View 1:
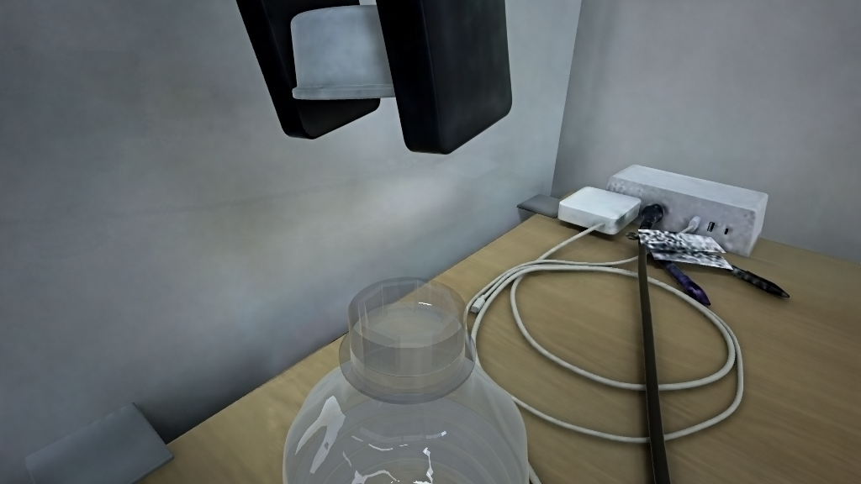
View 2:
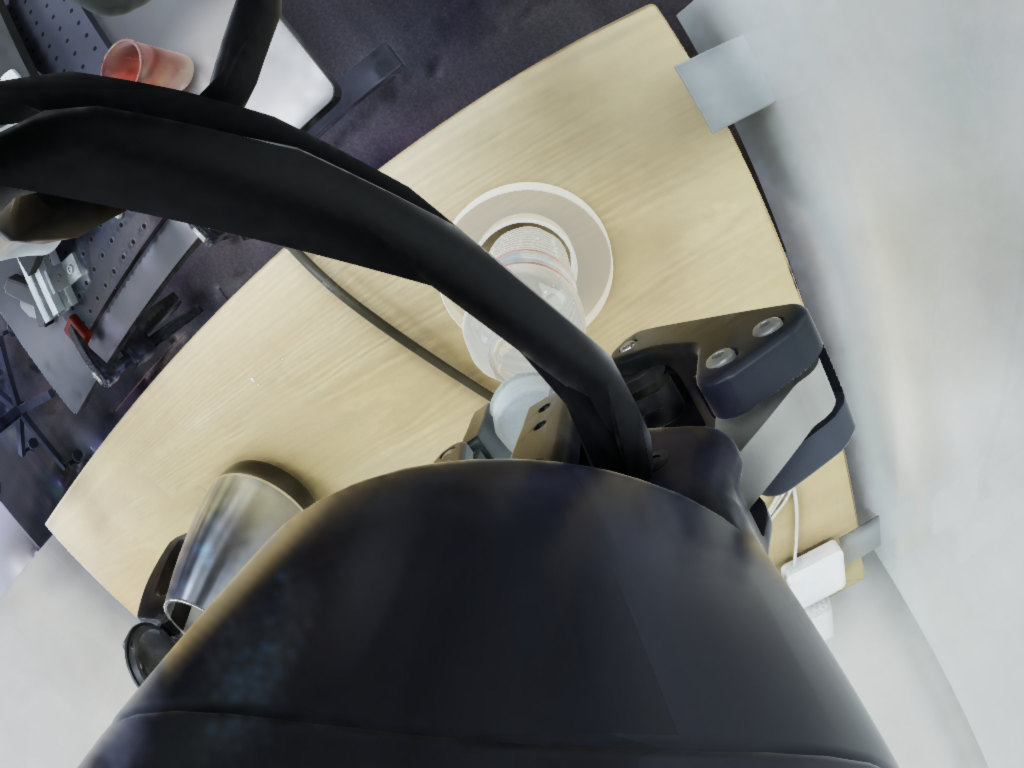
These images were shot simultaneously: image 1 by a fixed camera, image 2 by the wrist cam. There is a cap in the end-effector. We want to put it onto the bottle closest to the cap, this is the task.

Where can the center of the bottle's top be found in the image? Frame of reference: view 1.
x=407, y=307
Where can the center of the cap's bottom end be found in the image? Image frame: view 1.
x=379, y=94
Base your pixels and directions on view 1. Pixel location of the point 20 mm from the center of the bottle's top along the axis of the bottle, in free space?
x=407, y=221
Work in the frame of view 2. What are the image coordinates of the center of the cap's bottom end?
x=531, y=408
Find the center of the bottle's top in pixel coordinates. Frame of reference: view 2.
x=521, y=366
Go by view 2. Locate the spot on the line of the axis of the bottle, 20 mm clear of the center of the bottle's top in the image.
x=520, y=387
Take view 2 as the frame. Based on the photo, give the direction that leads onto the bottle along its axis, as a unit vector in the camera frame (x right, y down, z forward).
[0.04, -0.45, 0.89]
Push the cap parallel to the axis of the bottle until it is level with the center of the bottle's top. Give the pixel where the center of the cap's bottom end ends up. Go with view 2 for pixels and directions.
x=532, y=358
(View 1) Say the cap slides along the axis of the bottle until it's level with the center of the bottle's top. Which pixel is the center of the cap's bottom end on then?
x=385, y=298
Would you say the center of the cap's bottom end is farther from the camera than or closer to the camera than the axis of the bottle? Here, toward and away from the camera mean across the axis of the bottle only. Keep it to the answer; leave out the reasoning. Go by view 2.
Closer
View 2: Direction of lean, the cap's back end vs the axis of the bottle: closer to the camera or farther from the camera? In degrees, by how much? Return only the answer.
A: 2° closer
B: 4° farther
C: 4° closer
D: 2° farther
A
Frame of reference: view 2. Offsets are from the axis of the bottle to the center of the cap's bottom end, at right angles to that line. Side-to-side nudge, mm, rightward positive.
-4.4 mm
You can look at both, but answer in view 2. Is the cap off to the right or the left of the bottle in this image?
The right
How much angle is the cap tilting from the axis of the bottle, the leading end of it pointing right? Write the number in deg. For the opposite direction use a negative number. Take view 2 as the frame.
-7
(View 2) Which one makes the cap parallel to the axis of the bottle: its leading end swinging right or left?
Right
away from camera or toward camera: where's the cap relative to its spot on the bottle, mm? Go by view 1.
away from camera, 3.5 mm
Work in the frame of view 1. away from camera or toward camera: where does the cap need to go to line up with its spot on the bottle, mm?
toward camera, 3.5 mm
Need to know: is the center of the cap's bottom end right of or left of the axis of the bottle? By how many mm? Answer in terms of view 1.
Left, 4.7 mm
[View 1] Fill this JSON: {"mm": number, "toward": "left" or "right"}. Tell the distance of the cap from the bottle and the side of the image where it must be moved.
{"mm": 4.7, "toward": "right"}
